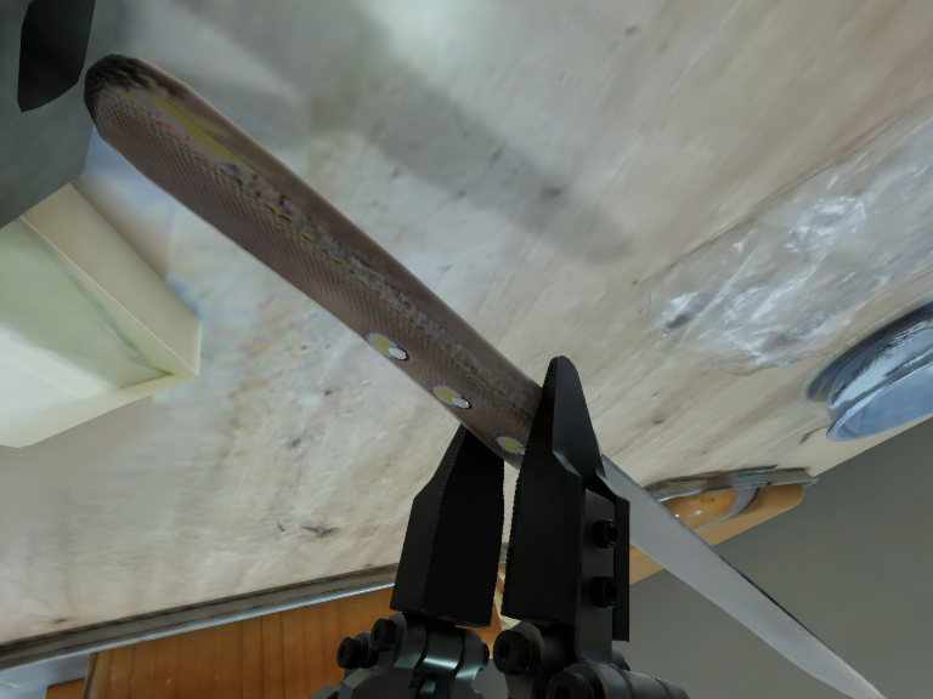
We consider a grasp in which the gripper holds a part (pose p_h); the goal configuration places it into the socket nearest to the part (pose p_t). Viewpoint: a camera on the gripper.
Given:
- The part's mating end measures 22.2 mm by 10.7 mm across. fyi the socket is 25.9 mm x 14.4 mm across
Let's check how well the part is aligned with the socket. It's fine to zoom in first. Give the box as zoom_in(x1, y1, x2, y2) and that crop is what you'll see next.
zoom_in(0, 0, 550, 550)
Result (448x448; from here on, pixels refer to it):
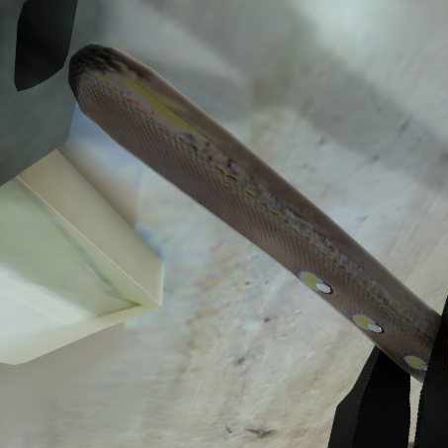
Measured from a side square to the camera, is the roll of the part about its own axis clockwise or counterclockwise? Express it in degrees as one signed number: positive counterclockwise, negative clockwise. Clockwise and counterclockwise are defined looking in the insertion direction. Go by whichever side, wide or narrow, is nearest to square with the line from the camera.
-31.4
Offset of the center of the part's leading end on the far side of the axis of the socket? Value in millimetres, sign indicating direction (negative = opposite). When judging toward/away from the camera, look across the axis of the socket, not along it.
4
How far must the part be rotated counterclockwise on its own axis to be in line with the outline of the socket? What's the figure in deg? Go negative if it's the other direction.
-7.6
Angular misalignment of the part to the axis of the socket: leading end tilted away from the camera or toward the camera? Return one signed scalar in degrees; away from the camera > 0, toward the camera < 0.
-0.4
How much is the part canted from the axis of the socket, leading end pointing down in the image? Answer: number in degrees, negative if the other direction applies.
0.8
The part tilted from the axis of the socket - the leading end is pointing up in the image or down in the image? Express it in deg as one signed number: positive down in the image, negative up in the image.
0.8
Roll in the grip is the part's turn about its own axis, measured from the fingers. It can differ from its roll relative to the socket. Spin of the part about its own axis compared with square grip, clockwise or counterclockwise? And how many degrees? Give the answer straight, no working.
counterclockwise, 6.4°
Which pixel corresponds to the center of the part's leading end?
[79, 65]
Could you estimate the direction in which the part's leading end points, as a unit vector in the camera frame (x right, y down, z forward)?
[-0.71, -0.59, -0.37]
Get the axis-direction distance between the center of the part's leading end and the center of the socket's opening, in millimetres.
5 mm
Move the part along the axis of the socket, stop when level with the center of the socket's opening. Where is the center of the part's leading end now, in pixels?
[54, 44]
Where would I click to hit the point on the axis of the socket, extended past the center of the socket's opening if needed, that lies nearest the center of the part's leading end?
[72, 61]
